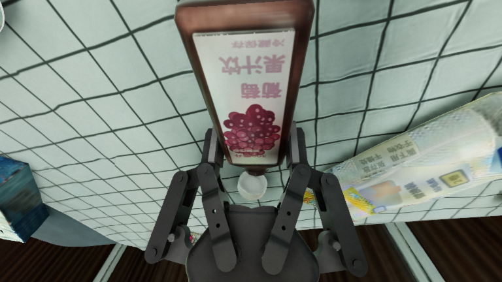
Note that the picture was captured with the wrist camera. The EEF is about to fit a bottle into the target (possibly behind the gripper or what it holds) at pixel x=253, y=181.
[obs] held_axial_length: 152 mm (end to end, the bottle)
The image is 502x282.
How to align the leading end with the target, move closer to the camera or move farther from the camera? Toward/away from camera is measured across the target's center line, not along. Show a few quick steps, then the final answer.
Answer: Leading end at (256, 164), target at (253, 181)
Gap along the axis ≈ 29.9 mm
Pushed straight in, it lands at (252, 179)
Its miss has a component of 1.9 px farther from the camera
Scale that way ≈ 0.63 px/mm
Offset = 1.9 / 0.63 = 3.0 mm
So: Closer
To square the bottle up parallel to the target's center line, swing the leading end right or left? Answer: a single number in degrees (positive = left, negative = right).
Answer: 9
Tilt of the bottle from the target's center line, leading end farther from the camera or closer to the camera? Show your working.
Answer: Leading end at (256, 164)
50 mm back along its center line: (254, 138)
If it were straight, that would be at (265, 130)
The difference has a component of 8.3 px closer to the camera
At about 0.62 px/mm, that's 8.3 / 0.62 = 13.4 mm
Its back end leans asin(13.4 / 50) = 16° that way, so its leading end points farther from the camera
So: Farther
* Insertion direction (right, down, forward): [-0.16, 0.75, 0.64]
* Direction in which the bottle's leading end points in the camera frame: [0.06, 0.60, 0.80]
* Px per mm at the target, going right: 0.8
